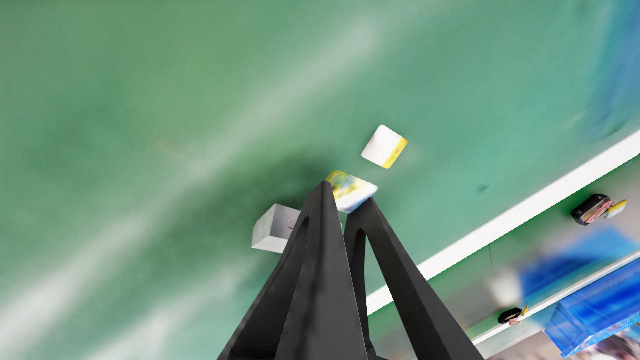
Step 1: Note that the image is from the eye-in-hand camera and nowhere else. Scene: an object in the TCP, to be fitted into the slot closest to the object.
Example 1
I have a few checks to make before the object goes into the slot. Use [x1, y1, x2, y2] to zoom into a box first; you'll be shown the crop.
[260, 150, 390, 280]
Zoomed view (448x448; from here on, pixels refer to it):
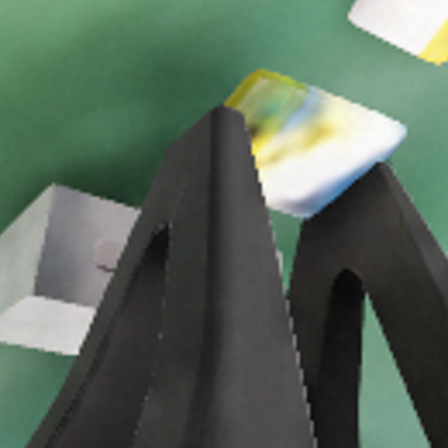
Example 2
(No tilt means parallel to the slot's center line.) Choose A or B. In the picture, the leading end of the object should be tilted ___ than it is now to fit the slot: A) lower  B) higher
B
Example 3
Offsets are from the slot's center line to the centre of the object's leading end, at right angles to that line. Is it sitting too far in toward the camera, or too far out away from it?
Too far out away from it
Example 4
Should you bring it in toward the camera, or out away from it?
In toward the camera
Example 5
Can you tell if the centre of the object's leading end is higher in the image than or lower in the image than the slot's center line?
higher
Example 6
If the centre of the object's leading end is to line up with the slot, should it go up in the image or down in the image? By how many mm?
down, 4.1 mm
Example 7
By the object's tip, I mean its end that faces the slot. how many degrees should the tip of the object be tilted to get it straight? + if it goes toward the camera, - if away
-6°
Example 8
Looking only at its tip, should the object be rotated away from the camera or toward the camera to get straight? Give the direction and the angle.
Away from the camera, 6°
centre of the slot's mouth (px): (165, 270)
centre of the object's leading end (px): (243, 195)
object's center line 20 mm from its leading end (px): (328, 110)
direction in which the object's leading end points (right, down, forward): [-0.50, 0.62, 0.61]
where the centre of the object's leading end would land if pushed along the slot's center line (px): (174, 236)
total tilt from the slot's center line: 13°
